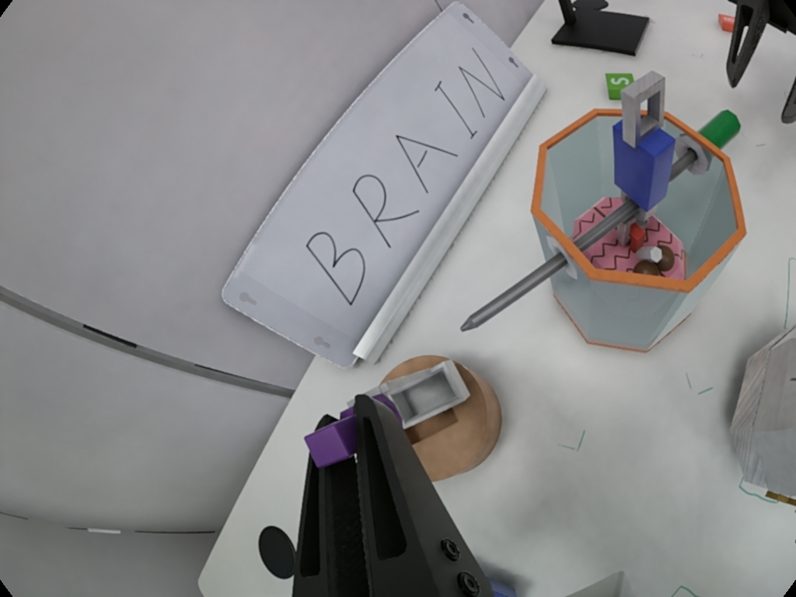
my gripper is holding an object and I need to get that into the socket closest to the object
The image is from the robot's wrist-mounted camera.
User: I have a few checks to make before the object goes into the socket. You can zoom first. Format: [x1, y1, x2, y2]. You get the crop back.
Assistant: [210, 180, 560, 530]
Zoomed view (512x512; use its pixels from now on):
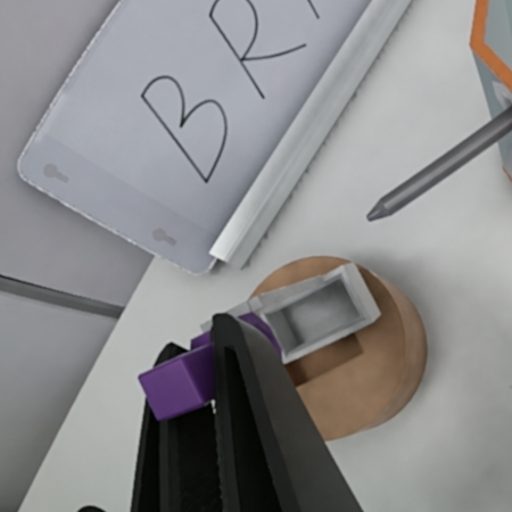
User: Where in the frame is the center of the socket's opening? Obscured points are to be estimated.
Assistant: (311, 348)
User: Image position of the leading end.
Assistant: (325, 309)
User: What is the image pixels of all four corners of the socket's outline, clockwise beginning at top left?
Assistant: (264, 342), (339, 300), (364, 352), (284, 393)
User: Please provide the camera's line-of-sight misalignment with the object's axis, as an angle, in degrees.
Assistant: 19°
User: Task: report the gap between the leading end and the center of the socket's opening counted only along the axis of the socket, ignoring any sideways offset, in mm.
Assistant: 9.6 mm
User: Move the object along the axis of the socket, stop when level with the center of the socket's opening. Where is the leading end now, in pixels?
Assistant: (335, 312)
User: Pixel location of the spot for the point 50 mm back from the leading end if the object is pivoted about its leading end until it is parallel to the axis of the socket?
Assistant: (258, 289)
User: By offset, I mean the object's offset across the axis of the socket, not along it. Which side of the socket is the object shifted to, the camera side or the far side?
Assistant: The camera side, 7.0 mm.
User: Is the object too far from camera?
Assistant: No
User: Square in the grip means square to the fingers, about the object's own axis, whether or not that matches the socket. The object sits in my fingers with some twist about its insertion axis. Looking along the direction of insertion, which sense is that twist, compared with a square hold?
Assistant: Clockwise
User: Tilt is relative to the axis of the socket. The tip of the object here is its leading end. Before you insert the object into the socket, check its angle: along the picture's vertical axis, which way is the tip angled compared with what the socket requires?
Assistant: Up
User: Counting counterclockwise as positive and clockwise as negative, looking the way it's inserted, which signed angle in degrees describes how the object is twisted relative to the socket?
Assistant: -3°
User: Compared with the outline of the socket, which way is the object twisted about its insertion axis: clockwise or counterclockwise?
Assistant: It's twisted clockwise.
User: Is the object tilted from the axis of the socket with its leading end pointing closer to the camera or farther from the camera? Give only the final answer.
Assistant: farther
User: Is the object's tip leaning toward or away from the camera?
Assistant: It's leaning away from the camera.
